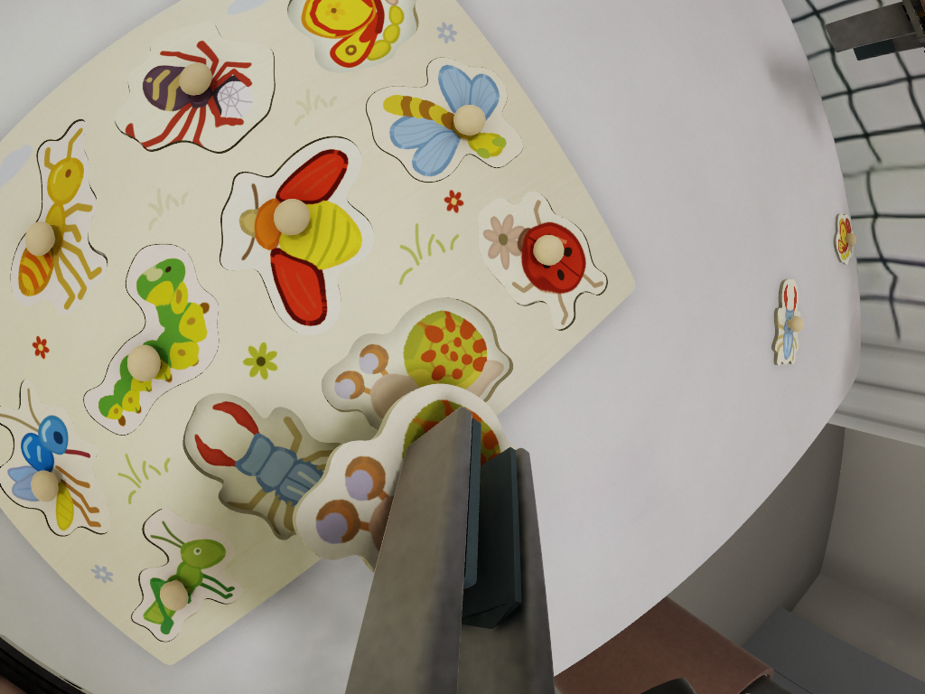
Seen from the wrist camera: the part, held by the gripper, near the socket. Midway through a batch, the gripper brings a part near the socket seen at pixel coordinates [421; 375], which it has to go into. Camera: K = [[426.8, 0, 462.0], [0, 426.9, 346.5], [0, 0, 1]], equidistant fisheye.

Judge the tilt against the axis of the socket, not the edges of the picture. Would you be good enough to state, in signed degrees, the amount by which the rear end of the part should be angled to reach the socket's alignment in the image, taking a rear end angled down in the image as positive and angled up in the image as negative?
+22°
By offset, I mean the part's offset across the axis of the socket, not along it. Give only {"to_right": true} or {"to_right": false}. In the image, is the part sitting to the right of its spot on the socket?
{"to_right": false}
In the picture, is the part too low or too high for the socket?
It's too low in the picture.
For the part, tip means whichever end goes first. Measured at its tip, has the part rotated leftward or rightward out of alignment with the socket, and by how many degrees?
Leftward, 17°
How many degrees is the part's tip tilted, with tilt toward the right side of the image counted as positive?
-17°
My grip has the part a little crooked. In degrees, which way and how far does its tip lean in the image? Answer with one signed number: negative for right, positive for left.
17°
